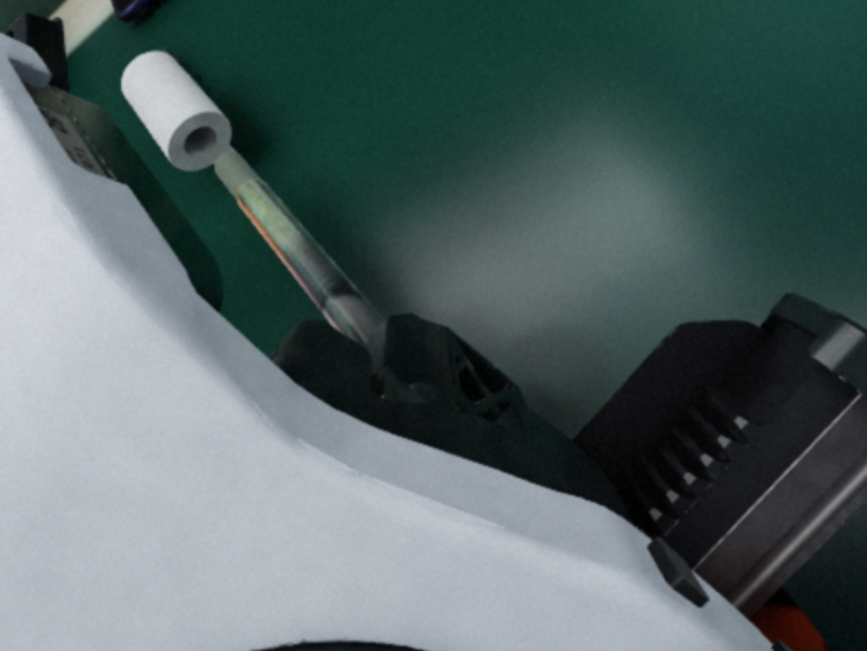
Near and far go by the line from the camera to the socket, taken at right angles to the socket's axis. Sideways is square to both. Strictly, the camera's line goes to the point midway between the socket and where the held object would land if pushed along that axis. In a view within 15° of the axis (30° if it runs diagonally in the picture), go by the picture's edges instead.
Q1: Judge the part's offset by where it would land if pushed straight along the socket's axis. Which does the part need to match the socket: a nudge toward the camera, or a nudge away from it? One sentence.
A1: It needs a nudge away from the camera.
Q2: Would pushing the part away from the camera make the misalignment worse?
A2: No
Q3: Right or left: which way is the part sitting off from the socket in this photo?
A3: right
